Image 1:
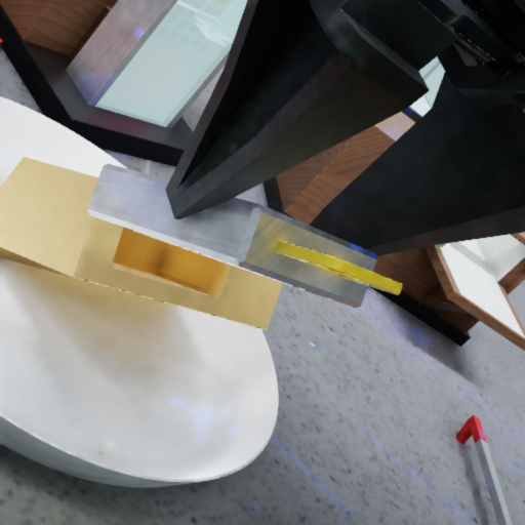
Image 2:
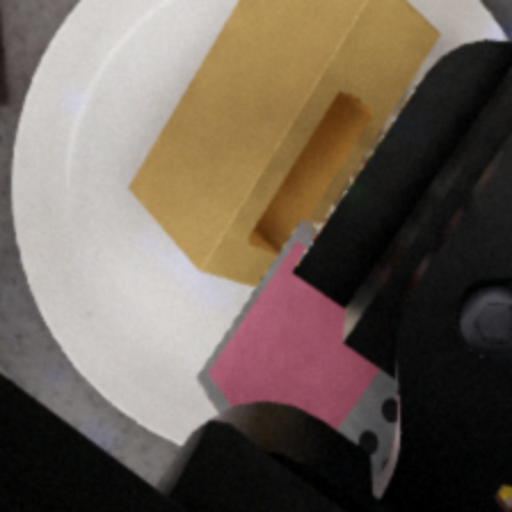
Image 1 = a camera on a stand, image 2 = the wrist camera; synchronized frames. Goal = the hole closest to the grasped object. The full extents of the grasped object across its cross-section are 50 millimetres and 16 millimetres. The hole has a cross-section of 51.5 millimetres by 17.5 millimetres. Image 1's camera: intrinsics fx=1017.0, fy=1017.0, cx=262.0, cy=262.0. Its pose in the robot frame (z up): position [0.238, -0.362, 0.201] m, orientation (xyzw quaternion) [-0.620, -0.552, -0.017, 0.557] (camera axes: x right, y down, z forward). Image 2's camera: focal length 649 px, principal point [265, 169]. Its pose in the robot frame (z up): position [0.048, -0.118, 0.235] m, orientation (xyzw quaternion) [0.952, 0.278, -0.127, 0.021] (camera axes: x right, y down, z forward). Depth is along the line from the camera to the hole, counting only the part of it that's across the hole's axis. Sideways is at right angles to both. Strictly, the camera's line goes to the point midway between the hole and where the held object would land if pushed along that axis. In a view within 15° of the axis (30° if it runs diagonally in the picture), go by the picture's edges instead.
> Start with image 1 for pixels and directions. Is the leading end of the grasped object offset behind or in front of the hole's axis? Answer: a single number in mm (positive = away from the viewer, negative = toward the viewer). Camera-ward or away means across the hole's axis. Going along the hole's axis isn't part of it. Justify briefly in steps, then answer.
Image 1: leading end at [156, 211], hole at [175, 259]
Image 2: leading end at [264, 303], hole at [311, 175]
Let g be the gap along the axis, d the offset away from image 1's camera, and s the offset downward in image 1
s ≈ -13.0 mm
In image 1 it looks -10.6 mm out along the axis: 0.65 g + 0.76 d + 0.02 s = -10.6
In image 2 it looks 33.5 mm across the axis (down is positive): -0.99 d - 0.12 s = 33.5
Solving: g = 21.8 mm, d = -32.3 mm
Answer: -32.3
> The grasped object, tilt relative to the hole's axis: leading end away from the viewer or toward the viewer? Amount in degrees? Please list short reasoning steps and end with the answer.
Leading end at [156, 211]
50 mm back along its center line: [263, 244]
If it were straight, that would be at [266, 244]
The difference has a component of 2.6 px toward the viewer
At about 2.59 px/mm, that's 2.6 / 2.59 = 1.0 mm
Its tail end leans asin(1.0 / 50) = 1° that way, so its leading end points away from the viewer
Answer: Away, 1°
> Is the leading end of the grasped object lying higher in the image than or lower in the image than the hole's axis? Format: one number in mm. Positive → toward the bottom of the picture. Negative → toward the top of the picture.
-13.0
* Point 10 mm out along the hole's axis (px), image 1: [194, 266]
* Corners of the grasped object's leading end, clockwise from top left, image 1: [101, 161], [221, 210], [205, 256], [83, 212]
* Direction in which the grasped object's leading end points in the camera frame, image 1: [-0.66, -0.22, 0.72]
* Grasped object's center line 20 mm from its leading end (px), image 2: [309, 354]
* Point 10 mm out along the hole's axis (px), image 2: [332, 191]
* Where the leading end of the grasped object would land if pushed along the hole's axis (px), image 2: [222, 258]
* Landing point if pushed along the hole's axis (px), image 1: [115, 199]
